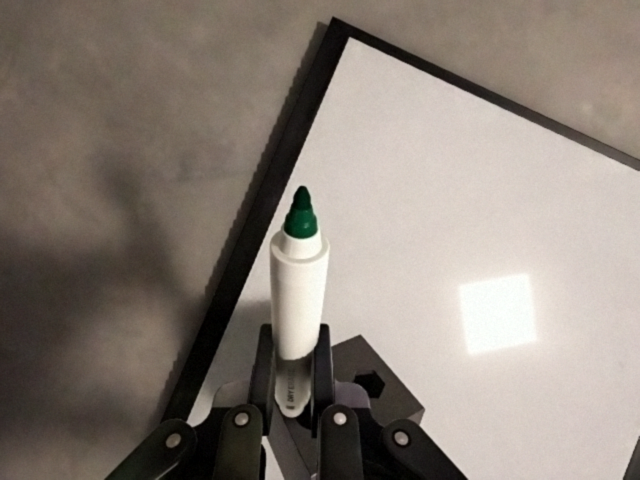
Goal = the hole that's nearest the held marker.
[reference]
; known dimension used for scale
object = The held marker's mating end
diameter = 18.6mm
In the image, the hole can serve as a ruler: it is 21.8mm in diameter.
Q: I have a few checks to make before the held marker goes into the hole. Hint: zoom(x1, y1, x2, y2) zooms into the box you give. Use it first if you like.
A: zoom(220, 320, 370, 470)
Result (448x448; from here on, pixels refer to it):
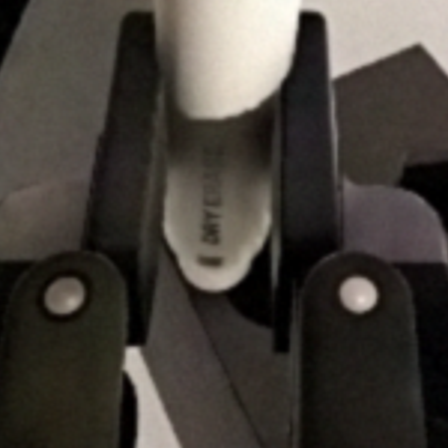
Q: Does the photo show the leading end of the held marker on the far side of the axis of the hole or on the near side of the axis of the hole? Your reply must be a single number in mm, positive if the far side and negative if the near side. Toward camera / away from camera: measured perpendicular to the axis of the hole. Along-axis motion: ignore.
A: -0.2
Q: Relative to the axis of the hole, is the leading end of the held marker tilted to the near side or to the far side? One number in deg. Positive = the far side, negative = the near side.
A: 10
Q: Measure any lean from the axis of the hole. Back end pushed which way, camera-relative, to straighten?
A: Away from the camera.
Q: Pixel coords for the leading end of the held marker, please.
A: (215, 254)
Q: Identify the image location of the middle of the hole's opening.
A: (280, 268)
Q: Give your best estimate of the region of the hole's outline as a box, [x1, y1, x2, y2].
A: [220, 214, 341, 329]
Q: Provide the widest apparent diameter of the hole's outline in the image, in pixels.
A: 122 px
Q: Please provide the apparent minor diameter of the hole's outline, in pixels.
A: 115 px
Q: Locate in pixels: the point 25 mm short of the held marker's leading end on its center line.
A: (218, 187)
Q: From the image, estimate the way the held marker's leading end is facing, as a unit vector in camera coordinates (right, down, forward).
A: [-0.07, 0.75, 0.65]
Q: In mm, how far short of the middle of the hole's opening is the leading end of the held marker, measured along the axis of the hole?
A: 3.7 mm
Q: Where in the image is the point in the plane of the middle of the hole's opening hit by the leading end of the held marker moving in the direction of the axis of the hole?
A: (215, 266)
